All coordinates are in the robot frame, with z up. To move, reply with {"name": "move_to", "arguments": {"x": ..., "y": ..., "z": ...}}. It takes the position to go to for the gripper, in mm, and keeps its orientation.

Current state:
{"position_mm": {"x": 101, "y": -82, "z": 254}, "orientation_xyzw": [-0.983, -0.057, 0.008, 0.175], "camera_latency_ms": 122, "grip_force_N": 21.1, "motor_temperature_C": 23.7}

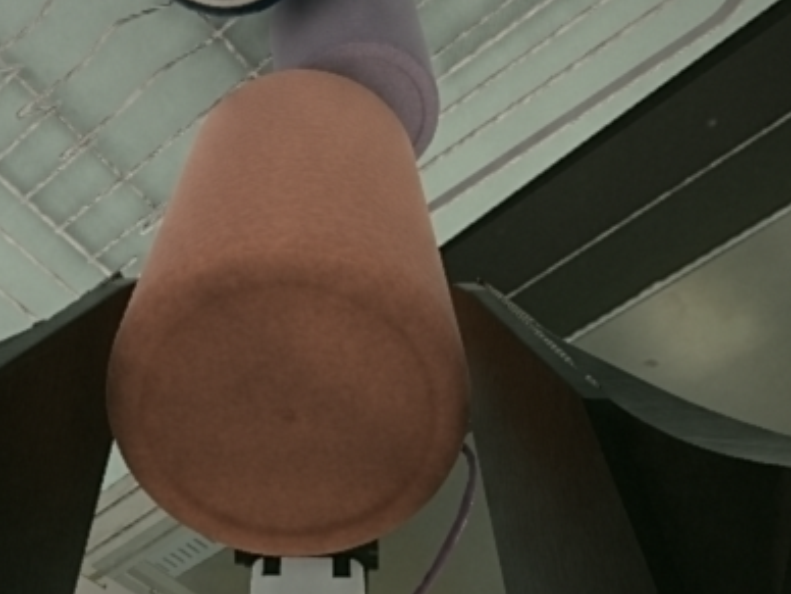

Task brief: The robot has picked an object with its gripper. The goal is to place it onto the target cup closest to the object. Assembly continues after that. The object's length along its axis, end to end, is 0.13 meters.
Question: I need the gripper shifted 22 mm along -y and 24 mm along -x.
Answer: {"name": "move_to", "arguments": {"x": 77, "y": -104, "z": 254}}
